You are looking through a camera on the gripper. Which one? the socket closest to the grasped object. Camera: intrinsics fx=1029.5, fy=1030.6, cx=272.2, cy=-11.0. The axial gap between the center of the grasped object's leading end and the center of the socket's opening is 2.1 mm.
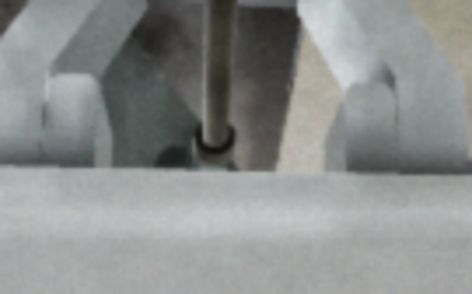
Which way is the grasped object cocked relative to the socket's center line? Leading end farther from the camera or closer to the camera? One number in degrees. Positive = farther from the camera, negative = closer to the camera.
-9
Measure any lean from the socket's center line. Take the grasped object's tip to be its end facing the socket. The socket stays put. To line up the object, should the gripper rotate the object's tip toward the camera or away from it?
Rotate the tip 9° away from the camera.
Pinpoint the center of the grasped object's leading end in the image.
[214, 147]
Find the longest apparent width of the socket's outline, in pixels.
47 px
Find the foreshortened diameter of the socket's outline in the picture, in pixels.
44 px
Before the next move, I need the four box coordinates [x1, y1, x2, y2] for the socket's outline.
[153, 145, 200, 190]
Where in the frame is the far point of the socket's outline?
[178, 145]
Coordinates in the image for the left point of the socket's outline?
[153, 167]
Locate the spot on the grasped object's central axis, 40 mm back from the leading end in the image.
[220, 20]
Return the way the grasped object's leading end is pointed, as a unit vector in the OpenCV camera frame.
[-0.07, 0.62, 0.78]
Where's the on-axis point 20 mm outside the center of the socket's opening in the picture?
[176, 127]
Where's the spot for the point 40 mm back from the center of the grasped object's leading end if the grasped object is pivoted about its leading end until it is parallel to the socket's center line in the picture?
[221, 54]
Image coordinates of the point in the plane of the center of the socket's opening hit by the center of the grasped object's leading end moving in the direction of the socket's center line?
[214, 151]
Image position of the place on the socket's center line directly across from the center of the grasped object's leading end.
[177, 163]
